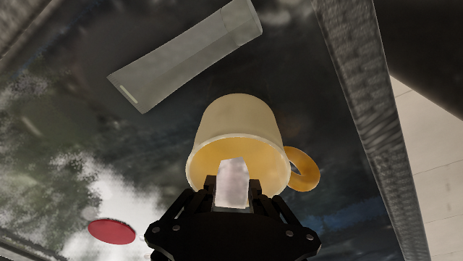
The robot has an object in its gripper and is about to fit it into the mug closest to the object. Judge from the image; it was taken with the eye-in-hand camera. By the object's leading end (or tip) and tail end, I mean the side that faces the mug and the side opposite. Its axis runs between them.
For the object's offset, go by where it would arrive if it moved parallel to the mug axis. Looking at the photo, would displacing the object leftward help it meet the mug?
No
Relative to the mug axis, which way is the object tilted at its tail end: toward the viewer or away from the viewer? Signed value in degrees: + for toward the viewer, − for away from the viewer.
6.5
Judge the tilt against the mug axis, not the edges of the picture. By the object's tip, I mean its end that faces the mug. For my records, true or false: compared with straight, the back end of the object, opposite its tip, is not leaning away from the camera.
True
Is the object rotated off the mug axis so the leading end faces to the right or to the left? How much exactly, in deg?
0.0 degrees
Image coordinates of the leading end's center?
(233, 178)
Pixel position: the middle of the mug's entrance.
(237, 176)
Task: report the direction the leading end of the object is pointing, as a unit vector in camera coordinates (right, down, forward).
[0.03, -0.48, 0.87]
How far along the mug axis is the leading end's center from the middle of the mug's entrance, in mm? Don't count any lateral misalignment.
4.0 mm
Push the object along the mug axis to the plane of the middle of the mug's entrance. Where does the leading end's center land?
(233, 175)
